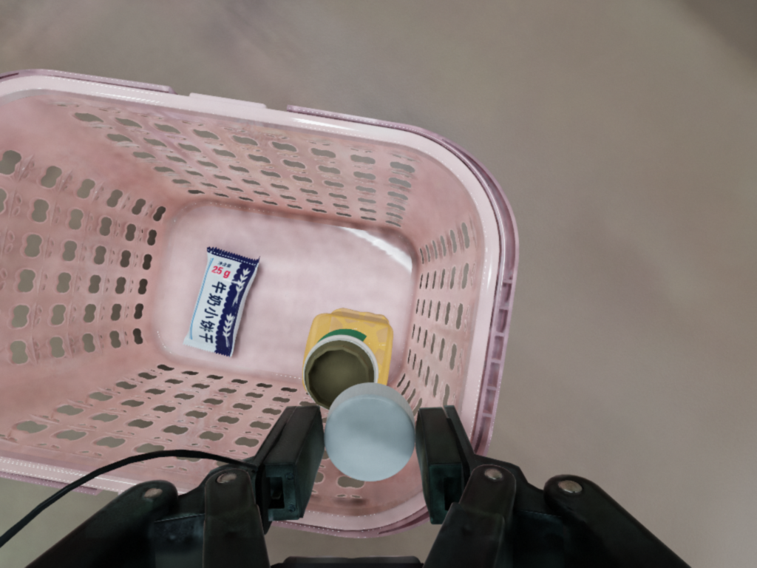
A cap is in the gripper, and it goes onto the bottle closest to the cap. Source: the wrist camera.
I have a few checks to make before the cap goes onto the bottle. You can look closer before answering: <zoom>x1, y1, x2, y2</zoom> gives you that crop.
<zoom>260, 270, 510, 520</zoom>
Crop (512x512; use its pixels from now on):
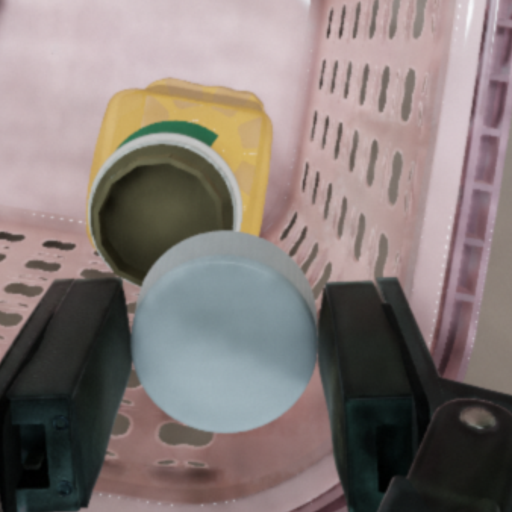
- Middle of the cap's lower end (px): x=226, y=316
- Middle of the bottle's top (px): x=158, y=223
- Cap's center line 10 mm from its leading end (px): x=224, y=340
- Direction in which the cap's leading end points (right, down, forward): [0.02, -0.12, 0.99]
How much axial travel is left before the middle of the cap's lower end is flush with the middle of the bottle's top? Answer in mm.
Can't tell exactly from nearly end-on: roughly 24 to 45 mm. A look from the side would settle it.
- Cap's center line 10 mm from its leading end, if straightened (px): x=224, y=333
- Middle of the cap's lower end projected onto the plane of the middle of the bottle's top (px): x=229, y=279
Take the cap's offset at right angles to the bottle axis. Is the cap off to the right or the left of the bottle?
It's off to the right.
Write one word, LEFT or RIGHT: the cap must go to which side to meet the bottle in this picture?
LEFT
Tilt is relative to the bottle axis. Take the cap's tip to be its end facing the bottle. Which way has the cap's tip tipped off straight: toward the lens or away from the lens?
Toward the lens, by 8°.
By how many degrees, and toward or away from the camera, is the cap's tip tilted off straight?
8 degrees, toward the camera.
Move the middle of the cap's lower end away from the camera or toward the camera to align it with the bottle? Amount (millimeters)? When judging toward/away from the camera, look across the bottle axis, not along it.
Toward, 8.5 mm
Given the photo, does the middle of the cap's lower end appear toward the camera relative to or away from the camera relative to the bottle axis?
Away
